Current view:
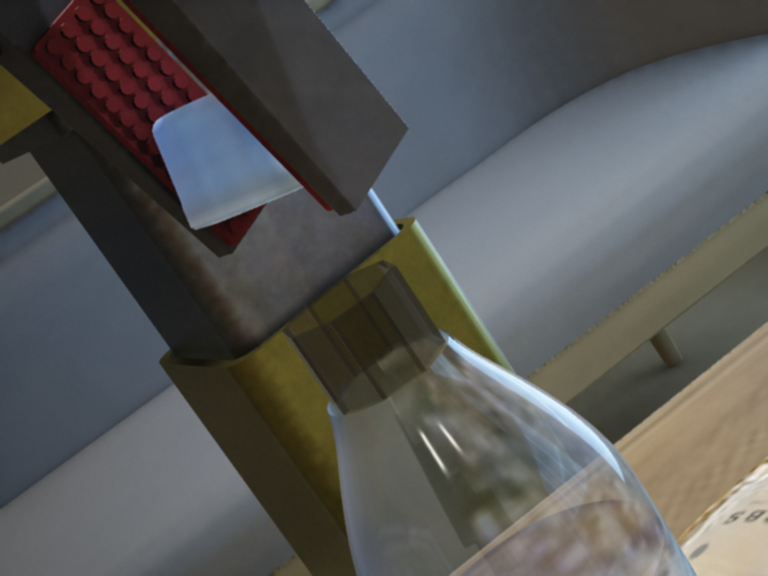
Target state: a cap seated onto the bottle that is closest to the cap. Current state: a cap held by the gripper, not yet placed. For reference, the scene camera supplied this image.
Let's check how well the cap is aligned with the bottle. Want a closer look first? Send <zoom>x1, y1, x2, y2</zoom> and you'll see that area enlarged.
<zoom>130, 10, 520, 400</zoom>
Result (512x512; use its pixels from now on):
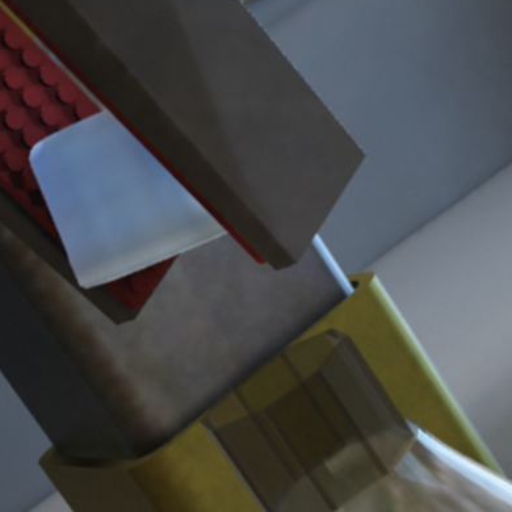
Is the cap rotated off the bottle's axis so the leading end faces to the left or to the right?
Left
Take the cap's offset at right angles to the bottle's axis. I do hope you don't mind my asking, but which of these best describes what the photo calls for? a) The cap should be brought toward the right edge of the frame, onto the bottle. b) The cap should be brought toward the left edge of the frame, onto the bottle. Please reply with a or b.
a
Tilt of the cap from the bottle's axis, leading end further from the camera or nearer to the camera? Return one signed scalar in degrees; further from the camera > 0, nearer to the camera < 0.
-8
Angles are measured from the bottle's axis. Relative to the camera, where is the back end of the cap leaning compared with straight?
Away from the camera
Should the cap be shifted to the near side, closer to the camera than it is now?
Yes
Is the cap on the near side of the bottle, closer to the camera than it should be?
No
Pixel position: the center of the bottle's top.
[273, 378]
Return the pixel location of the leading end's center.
[182, 250]
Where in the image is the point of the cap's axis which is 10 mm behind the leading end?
[155, 187]
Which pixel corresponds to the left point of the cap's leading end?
[82, 292]
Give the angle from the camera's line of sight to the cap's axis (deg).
89°
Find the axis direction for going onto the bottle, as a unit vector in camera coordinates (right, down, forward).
[0.53, 0.81, 0.25]
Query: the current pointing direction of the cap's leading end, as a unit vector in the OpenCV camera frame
[0.38, 0.92, 0.11]
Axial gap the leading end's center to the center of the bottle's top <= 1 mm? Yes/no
No
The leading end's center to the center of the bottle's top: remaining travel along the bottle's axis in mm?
23.1 mm
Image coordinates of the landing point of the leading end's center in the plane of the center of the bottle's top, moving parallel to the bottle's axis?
[266, 375]
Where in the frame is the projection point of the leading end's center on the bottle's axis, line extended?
[188, 251]
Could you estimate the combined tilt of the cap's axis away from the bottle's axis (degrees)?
13°
